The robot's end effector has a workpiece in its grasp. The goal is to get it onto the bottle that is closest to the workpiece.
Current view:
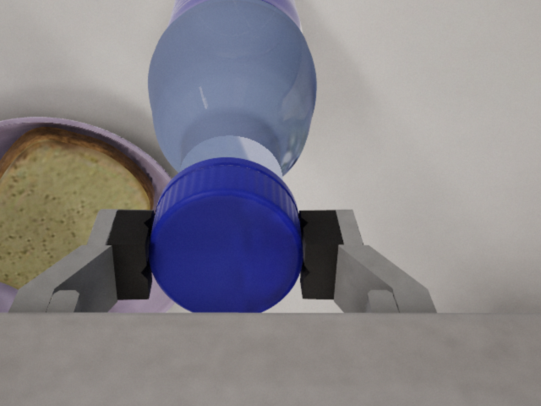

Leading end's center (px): x=227, y=221
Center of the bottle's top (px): x=231, y=180
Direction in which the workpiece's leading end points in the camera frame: [0.00, -0.32, 0.95]
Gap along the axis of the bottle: 30.3 mm
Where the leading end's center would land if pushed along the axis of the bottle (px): x=228, y=163
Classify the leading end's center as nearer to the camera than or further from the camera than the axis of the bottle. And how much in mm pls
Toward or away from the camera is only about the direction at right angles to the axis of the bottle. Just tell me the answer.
Nearer, 6.6 mm
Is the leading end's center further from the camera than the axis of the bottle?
No
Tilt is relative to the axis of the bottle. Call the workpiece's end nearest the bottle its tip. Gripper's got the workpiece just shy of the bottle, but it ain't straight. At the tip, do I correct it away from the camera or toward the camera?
Toward
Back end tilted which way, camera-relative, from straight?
Toward the camera.
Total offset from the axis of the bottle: 6.7 mm
